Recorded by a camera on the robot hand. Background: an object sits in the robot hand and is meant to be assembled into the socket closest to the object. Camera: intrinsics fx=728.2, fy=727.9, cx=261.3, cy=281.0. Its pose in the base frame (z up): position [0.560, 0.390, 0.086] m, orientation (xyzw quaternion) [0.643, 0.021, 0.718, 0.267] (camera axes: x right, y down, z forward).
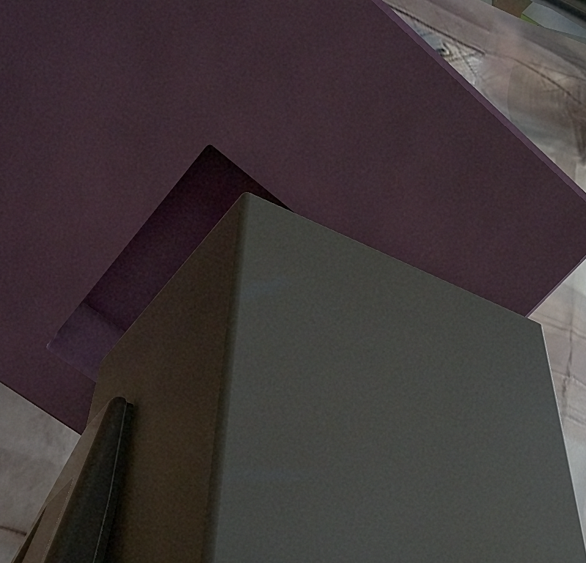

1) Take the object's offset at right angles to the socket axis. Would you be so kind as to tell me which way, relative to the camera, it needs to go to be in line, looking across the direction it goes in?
Away from the camera
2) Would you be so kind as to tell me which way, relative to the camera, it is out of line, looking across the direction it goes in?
Toward the camera
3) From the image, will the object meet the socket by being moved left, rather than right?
Yes
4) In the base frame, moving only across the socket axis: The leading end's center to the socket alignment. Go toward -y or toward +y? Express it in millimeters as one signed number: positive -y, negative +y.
13.4
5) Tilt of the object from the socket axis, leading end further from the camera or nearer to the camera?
nearer
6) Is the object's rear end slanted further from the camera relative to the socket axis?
yes
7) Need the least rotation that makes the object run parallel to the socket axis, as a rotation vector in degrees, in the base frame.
[0, -8, -34]
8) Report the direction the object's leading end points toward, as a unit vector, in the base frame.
[0.84, 0.52, -0.14]
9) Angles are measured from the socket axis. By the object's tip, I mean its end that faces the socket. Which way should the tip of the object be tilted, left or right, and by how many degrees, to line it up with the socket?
Left, 10 degrees
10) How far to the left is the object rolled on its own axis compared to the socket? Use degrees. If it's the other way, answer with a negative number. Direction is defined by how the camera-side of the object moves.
9
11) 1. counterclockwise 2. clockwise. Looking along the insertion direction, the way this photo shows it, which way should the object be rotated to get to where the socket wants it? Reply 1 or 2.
2
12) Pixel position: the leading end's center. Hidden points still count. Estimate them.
(305, 342)
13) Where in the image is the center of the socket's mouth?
(230, 328)
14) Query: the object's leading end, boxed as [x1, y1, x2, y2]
[100, 187, 543, 438]
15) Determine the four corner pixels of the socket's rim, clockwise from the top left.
(209, 142), (413, 309), (247, 486), (44, 347)
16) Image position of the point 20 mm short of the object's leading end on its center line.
(301, 458)
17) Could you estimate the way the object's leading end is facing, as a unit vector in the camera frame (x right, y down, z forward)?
[0.06, -0.80, 0.60]
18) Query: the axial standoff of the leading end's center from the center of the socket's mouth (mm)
29.2
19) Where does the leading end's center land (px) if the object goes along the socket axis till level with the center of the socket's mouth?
(290, 285)
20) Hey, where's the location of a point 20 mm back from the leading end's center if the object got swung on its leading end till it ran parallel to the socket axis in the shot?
(320, 400)
